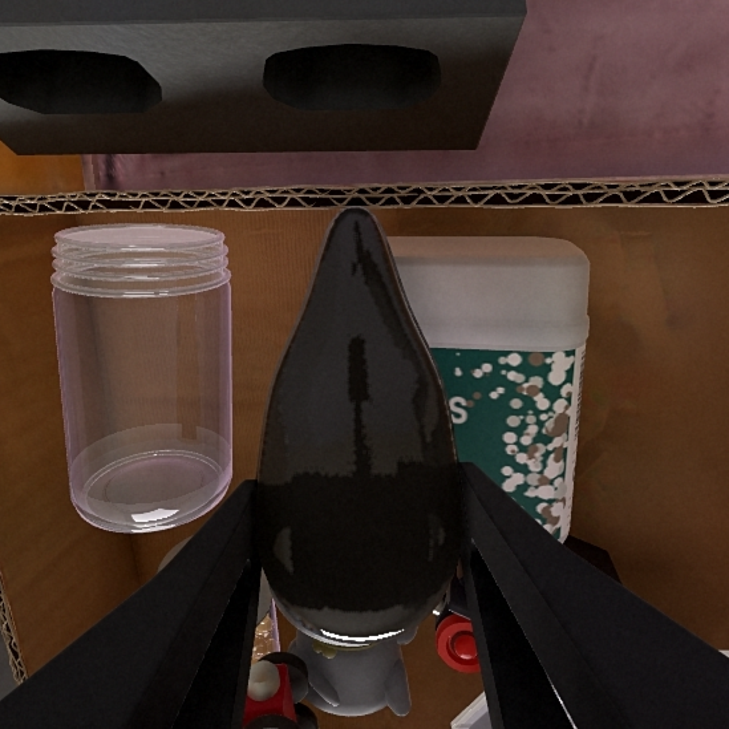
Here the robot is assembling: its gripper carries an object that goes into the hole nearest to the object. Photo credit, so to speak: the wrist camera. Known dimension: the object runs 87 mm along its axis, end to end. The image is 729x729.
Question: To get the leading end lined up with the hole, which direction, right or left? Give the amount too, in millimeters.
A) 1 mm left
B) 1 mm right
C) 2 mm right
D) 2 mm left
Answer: A

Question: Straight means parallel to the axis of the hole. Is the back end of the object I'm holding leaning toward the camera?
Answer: No.

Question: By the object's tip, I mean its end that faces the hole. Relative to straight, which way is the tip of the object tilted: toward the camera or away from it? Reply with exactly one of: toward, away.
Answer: toward

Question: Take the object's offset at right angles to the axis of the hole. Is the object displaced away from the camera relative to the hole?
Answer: No
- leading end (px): (354, 206)
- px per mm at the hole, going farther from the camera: 2.9
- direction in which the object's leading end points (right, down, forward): [-0.01, -1.00, 0.07]
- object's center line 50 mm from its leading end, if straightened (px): (354, 454)
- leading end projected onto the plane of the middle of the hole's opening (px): (354, 72)
